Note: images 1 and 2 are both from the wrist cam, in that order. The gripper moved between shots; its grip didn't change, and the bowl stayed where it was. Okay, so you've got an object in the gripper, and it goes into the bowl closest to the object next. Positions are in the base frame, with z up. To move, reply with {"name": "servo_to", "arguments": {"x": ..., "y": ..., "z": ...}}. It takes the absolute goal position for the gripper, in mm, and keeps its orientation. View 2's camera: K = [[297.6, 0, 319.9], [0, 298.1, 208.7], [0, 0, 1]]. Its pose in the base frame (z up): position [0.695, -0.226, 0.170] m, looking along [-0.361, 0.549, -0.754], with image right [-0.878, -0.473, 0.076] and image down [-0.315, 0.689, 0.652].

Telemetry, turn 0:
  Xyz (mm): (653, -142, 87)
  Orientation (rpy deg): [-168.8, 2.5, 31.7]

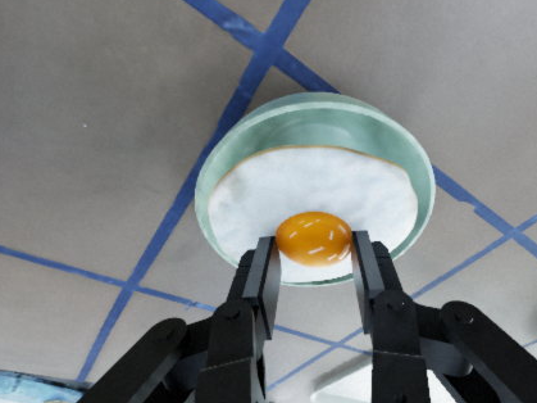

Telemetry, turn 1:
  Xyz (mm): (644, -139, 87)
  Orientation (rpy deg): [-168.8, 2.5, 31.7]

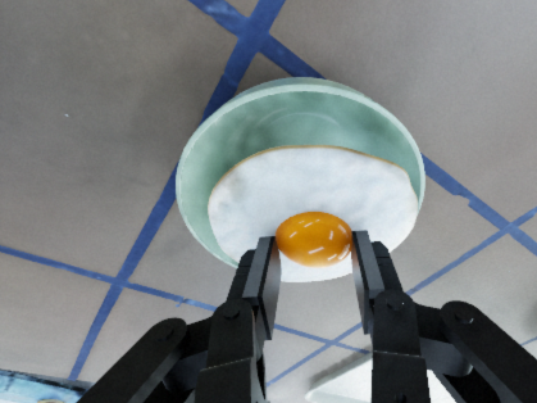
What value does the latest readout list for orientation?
[-168.8, 2.5, 31.7]

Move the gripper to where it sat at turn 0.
{"name": "servo_to", "arguments": {"x": 653, "y": -142, "z": 87}}

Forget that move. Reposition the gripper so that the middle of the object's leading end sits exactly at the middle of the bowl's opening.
{"name": "servo_to", "arguments": {"x": 648, "y": -137, "z": 76}}
